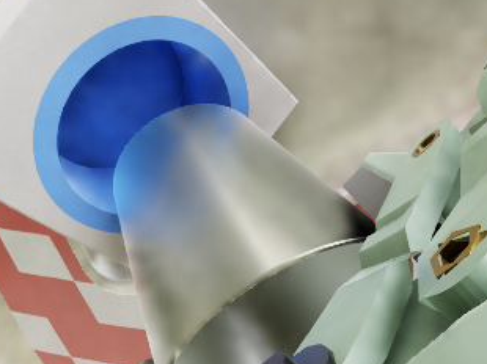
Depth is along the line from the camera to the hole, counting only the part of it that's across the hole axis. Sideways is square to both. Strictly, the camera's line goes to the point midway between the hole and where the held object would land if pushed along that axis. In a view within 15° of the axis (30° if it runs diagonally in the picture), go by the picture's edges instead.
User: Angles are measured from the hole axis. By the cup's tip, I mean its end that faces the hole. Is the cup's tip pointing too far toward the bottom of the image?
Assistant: No

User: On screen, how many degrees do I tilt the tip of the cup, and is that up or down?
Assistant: 10°, down

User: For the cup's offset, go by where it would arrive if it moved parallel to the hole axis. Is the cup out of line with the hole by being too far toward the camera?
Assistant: No

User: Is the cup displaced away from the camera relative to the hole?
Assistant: Yes

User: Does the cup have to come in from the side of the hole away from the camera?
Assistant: Yes
